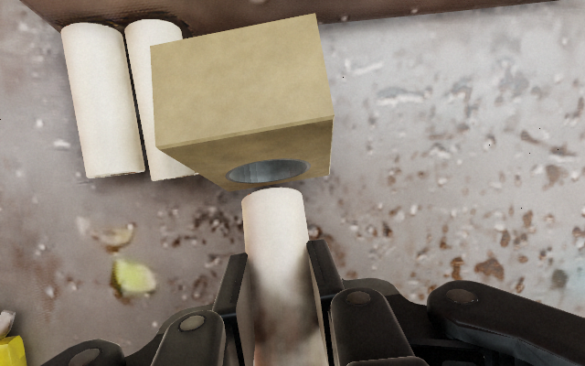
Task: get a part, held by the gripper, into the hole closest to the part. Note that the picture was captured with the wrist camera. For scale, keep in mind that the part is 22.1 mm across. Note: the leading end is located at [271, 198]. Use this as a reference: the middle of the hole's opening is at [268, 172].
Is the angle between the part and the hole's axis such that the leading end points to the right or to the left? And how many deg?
1° right

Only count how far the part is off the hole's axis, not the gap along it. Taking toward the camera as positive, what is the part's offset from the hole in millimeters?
-13.6 mm

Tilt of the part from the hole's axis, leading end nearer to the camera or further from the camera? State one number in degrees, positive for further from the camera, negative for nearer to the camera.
9

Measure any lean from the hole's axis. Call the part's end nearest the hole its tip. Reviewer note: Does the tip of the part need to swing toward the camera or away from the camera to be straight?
The tip needs to swing 9° toward the camera.

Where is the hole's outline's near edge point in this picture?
[267, 161]

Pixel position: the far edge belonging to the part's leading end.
[273, 207]

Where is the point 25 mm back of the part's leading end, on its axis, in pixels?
[280, 267]

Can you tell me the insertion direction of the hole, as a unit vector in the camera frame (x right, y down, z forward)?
[-0.14, -0.97, 0.22]

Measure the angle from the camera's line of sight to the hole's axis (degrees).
75

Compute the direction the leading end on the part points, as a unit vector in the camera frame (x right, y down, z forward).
[-0.14, -0.92, 0.37]

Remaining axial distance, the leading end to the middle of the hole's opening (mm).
6.3 mm

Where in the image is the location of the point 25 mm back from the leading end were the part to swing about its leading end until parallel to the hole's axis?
[281, 268]

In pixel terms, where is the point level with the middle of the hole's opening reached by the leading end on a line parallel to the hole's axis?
[269, 181]

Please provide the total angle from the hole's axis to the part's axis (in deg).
9
